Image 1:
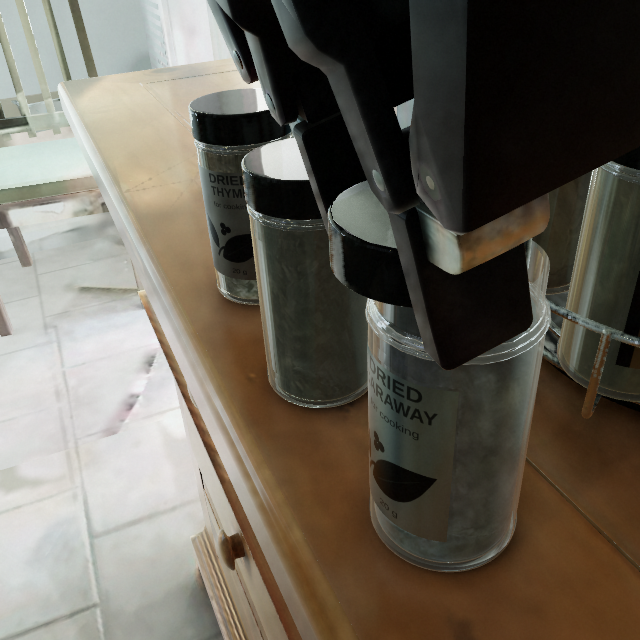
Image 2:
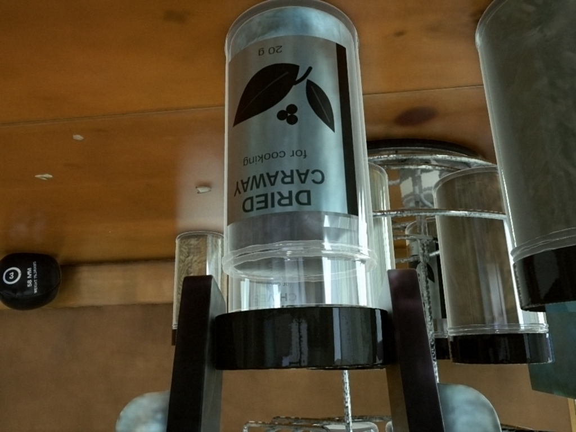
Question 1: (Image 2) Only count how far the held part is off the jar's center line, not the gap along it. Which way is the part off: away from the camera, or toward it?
toward

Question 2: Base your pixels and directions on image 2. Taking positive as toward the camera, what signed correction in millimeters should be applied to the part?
-8.5 mm

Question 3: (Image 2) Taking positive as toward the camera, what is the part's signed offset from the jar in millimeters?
+8.5 mm
